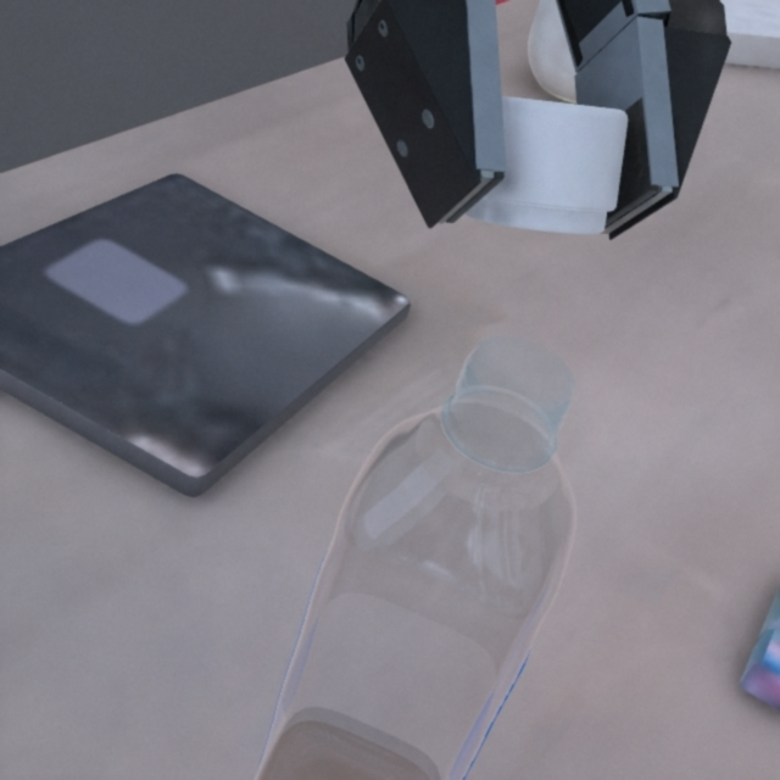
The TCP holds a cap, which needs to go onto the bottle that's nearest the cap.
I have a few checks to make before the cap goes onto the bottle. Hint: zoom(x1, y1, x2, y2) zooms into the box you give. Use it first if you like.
zoom(230, 40, 700, 510)
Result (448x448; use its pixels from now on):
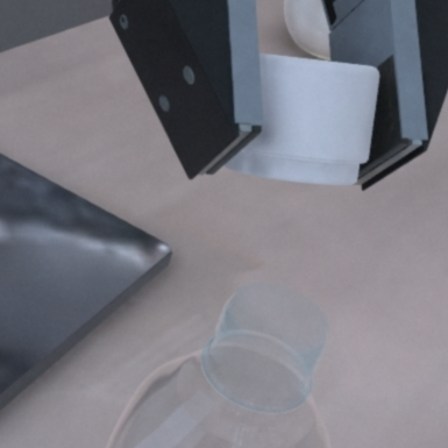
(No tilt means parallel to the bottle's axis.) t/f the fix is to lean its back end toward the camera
true
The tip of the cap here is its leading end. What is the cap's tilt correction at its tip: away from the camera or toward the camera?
The tip needs 23.4° away from the camera.
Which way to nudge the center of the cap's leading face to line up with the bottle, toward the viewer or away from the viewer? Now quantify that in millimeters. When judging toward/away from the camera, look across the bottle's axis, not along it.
3.7 mm away
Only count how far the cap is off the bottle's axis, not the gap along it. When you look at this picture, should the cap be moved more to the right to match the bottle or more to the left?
right
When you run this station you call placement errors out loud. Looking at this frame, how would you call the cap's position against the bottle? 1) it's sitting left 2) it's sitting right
1
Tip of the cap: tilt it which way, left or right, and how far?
13.5° to the left
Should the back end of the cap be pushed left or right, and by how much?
Right, 13.5°
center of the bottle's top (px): (276, 322)
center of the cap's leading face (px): (289, 174)
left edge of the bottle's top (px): (225, 302)
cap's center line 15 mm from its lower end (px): (299, 104)
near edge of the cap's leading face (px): (278, 179)
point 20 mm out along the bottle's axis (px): (303, 258)
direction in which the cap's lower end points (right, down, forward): [-0.11, 0.96, 0.25]
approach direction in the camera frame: [-0.24, 0.73, 0.64]
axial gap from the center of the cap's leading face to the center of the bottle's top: 41.5 mm
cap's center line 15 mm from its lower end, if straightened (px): (312, 115)
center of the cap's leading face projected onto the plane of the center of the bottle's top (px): (235, 316)
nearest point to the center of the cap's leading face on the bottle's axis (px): (334, 182)
